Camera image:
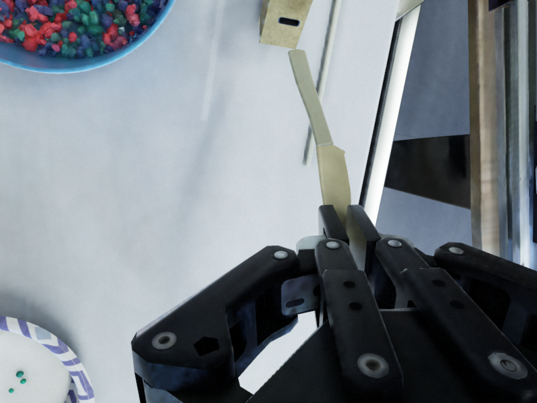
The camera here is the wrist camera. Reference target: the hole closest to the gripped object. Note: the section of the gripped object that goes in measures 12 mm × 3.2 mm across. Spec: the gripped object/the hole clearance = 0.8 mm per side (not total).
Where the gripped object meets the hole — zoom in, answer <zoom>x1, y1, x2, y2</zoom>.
<zoom>230, 0, 340, 110</zoom>
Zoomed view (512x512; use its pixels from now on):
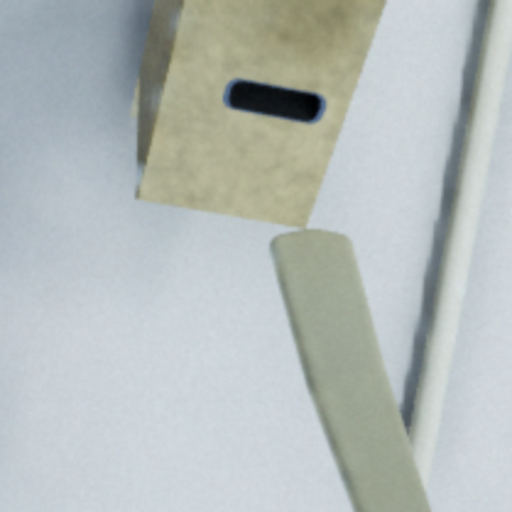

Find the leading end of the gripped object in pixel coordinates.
[307, 234]

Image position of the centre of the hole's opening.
[274, 101]

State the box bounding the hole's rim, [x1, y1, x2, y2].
[228, 81, 320, 120]

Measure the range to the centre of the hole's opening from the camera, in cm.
28.0 cm

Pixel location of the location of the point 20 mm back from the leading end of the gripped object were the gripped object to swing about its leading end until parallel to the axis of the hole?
[310, 343]

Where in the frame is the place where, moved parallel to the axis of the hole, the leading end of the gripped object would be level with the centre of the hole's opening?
[304, 106]

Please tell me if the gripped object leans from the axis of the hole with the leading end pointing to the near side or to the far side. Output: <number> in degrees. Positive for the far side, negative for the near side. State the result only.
8

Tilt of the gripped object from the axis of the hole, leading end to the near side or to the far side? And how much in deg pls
far side, 8°

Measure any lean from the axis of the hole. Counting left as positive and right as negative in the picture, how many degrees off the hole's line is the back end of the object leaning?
-7°

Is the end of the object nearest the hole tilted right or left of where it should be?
left

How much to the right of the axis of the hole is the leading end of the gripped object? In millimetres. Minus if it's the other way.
4

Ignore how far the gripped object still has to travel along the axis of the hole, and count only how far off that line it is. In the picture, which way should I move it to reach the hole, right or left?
left

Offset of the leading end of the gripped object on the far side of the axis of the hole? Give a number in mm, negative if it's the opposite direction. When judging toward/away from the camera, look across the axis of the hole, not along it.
1

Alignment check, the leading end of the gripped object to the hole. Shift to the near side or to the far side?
near side

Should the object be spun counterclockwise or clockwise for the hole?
Clockwise
